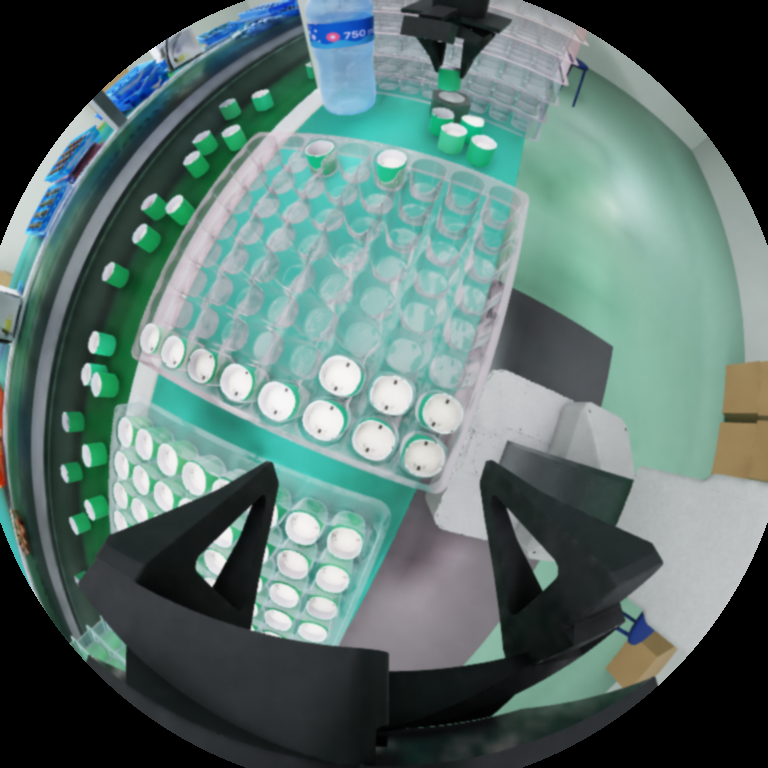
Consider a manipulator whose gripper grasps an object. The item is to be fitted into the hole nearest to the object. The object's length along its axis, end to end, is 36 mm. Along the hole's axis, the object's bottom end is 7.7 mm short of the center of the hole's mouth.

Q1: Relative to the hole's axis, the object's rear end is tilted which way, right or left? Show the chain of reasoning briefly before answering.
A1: Lower end at (448, 90)
20 mm back along its center line: (449, 78)
If it were straight, that would be at (451, 79)
The difference has a component of 1.5 px left
At about 0.8 px/mm, that's 1.5 / 0.8 = 1.9 mm
Its rear end leans asin(1.9 / 20) = 5° that way, so its lower end points right
Answer: left
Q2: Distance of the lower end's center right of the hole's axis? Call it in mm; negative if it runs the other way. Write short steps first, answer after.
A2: Lower end at (448, 90), hole at (451, 96)
Gap along the axis ≈ 7.7 mm
Pushed straight in, it lands at (447, 95)
Its miss has a component of 4.2 px left
Scale that way ≈ 0.77 px/mm
Offset = 4.2 / 0.77 = 5.5 mm
Answer: -5.5
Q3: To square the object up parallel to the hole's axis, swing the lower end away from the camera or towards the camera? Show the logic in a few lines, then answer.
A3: If it were straight, the object would be seen about 64° from end-on
It's seen about 77° from end-on
Its rear end leans 77 - 64 = 13° away from the camera, so its lower end points towards the camera
Answer: away
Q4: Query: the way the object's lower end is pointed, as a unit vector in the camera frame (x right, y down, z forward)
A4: [0.04, 0.29, 0.96]
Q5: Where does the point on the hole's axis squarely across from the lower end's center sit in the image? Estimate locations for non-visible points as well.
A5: (452, 92)
